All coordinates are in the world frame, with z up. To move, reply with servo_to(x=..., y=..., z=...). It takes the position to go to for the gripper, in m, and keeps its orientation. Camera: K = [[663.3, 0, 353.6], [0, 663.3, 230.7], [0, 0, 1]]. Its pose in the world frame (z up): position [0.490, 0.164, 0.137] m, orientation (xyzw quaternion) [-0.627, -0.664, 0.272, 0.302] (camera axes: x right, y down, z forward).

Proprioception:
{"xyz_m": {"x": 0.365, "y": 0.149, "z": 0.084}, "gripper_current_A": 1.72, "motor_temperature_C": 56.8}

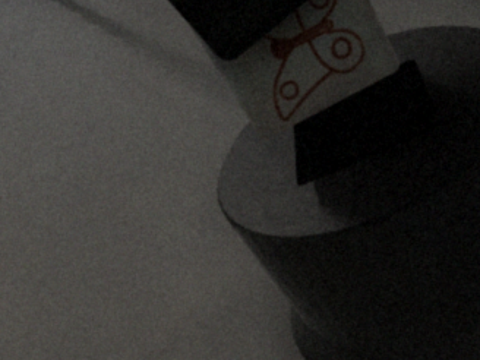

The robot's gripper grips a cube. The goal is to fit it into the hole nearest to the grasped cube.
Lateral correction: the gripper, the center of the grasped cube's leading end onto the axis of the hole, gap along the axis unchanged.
servo_to(x=0.365, y=0.152, z=0.085)
